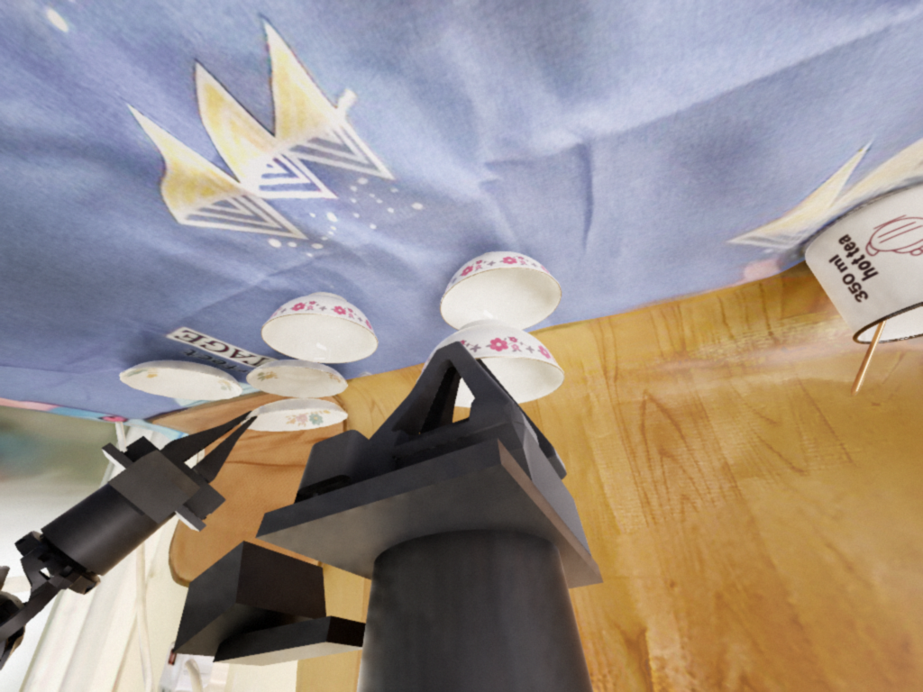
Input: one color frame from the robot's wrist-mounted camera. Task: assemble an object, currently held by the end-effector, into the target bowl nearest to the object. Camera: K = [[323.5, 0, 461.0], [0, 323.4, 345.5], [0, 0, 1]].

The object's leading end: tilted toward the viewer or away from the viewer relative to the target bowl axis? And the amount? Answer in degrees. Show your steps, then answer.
If it were straight, the object would be seen about 62° from end-on
It's seen about 62° from end-on
Its back end leans 62 - 62 = 0°
Answer: 0 deg
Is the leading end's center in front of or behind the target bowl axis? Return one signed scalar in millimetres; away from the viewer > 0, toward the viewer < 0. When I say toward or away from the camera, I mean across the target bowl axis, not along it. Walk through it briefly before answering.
Leading end at (485, 333), target bowl at (500, 306)
Gap along the axis ≈ 30.1 mm
Pushed straight in, it lands at (481, 296)
Its miss has a component of 12.5 px toward the viewer
Scale that way ≈ 0.75 px/mm
Offset = 12.5 / 0.75 = 16.7 mm
Answer: -16.7
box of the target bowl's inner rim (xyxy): [441, 268, 559, 334]
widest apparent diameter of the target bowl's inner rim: 118 px
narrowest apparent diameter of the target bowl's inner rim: 63 px
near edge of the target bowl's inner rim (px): (496, 269)
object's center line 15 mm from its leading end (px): (486, 353)
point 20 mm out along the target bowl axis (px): (503, 329)
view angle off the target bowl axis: 58 deg
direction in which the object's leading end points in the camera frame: [-0.03, -0.89, 0.45]
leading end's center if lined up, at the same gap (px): (505, 342)
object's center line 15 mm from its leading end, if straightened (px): (487, 354)
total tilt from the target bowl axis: 2 deg
